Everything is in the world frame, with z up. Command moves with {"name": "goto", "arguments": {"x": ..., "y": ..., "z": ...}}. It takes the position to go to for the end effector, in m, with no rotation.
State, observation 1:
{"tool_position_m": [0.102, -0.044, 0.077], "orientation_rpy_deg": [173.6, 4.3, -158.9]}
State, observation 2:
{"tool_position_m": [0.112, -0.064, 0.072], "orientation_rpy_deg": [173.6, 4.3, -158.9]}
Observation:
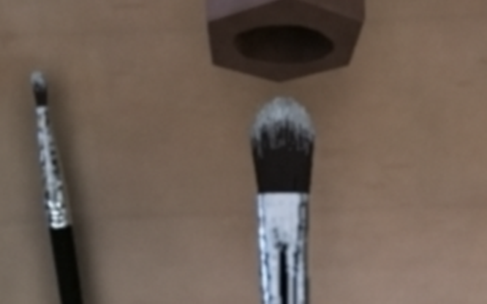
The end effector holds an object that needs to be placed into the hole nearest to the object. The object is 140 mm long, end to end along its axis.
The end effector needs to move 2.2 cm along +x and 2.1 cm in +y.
{"name": "goto", "arguments": {"x": 0.134, "y": -0.043, "z": 0.072}}
